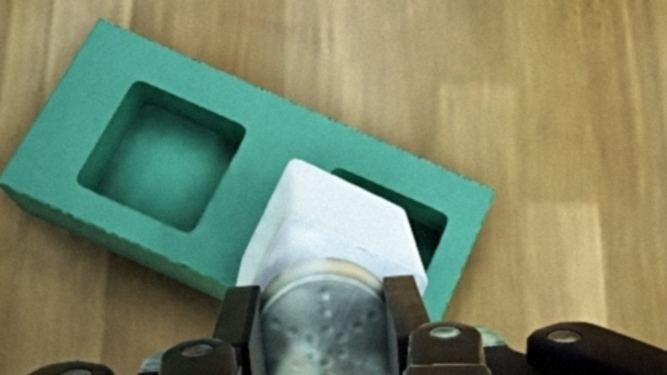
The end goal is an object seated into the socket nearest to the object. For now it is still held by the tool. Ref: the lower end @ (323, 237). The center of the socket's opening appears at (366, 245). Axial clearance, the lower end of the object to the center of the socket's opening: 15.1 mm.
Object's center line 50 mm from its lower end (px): (325, 312)
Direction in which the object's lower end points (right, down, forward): [-0.07, -0.37, 0.93]
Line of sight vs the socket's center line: 18°
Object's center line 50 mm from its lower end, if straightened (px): (325, 166)
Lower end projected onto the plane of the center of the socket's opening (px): (322, 253)

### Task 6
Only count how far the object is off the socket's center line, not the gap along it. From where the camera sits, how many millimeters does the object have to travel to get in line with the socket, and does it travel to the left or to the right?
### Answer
12.7 mm, to the right

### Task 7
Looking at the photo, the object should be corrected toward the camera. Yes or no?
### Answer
No

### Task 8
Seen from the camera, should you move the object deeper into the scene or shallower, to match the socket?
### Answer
Deeper

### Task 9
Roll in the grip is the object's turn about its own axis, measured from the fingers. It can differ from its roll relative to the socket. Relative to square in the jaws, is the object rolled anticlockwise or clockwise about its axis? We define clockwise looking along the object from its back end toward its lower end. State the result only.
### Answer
Clockwise

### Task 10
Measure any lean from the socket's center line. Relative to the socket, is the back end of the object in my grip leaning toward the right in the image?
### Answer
Yes

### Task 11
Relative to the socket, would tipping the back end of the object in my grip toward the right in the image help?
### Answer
No

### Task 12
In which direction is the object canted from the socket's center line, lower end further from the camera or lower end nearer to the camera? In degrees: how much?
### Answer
Further, 38°

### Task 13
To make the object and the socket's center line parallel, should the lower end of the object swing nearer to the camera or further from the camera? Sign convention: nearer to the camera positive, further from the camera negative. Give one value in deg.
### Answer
38
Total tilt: 38°
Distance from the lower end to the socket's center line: 13.4 mm
